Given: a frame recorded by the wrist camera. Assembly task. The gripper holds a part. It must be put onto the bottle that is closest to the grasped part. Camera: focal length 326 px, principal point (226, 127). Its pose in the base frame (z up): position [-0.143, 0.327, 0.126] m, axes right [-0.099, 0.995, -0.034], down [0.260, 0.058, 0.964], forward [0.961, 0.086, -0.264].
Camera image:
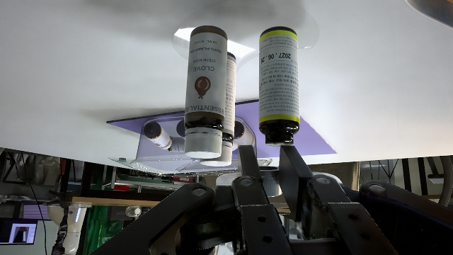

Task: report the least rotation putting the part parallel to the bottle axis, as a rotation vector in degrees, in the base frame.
[3, -16, 0]
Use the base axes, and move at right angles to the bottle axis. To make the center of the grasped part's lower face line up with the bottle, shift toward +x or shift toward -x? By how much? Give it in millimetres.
+x, 3.4 mm
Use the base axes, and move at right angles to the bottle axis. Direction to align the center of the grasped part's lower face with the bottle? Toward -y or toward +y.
+y
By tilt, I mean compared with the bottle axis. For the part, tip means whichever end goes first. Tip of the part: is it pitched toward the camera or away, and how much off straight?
Toward, 16°
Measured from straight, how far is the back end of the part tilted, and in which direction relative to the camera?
16°, away from the camera
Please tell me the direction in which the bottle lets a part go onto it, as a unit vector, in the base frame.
[0.00, 0.00, -1.00]
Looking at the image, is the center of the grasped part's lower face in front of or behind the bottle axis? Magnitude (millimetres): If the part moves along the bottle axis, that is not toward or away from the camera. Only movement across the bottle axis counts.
Can't tell exactly from this view: somewhere between 11.0 mm in front and 1.0 mm behind. I'd look again from closer, or from another side.
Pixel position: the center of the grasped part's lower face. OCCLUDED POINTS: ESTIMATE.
(262, 168)
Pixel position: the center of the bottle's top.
(279, 143)
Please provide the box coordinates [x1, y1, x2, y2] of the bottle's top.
[265, 140, 293, 146]
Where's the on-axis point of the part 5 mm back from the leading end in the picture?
(262, 177)
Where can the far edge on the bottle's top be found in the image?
(278, 146)
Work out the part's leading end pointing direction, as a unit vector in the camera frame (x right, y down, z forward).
[0.00, -1.00, -0.01]
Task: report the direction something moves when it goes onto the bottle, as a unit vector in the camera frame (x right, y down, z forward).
[0.03, -0.96, 0.26]
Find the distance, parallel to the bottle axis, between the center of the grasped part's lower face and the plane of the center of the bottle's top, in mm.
14.9 mm
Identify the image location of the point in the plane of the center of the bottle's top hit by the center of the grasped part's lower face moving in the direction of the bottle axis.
(263, 141)
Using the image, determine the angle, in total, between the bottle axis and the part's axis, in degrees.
16°
